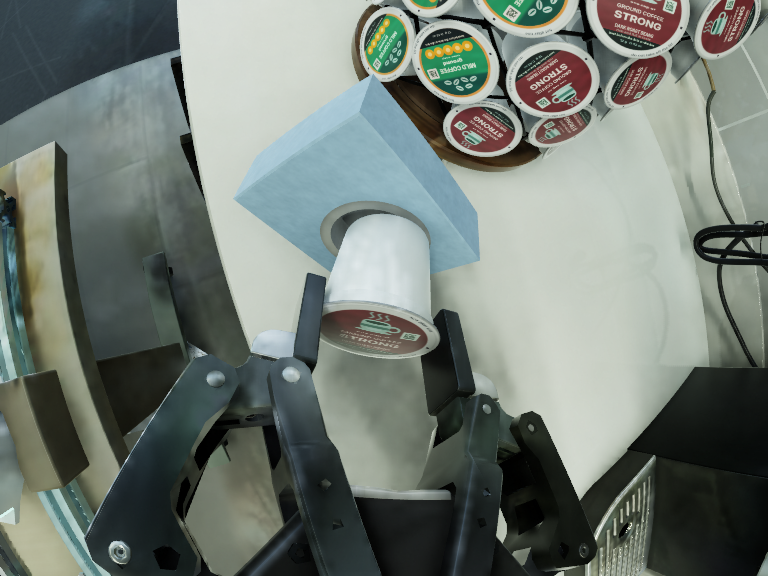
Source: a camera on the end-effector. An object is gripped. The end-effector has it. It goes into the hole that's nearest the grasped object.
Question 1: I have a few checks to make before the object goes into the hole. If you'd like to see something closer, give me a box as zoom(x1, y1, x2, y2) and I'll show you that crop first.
zoom(280, 160, 500, 380)
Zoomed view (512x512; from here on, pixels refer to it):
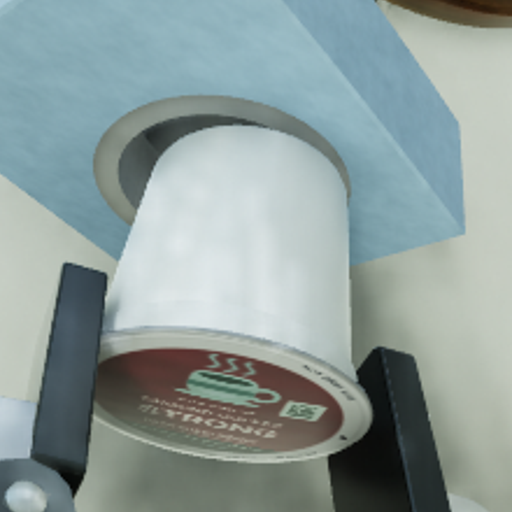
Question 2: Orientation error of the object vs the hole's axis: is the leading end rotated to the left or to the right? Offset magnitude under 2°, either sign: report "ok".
ok
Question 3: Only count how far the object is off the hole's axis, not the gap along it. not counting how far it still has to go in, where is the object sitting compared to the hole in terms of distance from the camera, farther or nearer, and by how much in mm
nearer, 3 mm
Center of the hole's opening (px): (220, 186)
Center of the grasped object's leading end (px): (249, 187)
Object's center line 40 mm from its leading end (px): (216, 382)
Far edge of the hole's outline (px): (212, 245)
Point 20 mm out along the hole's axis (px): (204, 274)
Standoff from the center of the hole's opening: 1 mm
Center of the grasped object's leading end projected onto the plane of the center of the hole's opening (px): (250, 182)
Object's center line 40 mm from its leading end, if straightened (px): (221, 381)
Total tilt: 1.2°
